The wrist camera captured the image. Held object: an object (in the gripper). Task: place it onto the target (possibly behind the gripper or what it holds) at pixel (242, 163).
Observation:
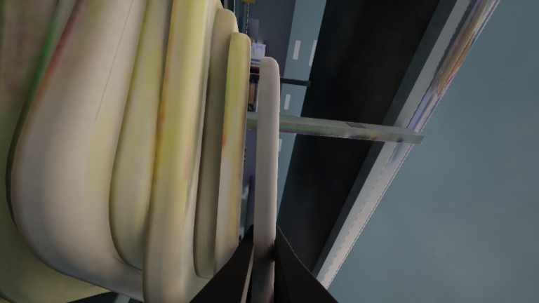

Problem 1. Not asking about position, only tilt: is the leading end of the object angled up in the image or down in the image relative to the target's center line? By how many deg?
1° down

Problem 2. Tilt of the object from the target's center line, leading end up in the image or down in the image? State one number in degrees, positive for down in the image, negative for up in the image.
+1

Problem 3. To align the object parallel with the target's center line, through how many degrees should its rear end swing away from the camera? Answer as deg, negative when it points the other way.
+7

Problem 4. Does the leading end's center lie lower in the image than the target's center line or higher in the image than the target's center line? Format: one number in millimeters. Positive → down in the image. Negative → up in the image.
+14.6

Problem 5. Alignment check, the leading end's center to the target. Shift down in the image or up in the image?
Up

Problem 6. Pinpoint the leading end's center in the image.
x=260, y=177

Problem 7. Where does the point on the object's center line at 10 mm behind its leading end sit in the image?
x=269, y=177

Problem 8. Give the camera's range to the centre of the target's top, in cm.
20.3 cm

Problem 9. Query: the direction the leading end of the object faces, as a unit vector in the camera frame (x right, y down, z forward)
[-1.00, -0.03, -0.03]

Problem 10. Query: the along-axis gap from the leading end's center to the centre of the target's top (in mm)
21.3

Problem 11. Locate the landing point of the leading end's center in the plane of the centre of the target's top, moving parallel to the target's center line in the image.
x=241, y=176

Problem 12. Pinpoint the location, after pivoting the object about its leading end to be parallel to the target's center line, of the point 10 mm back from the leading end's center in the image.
x=268, y=177
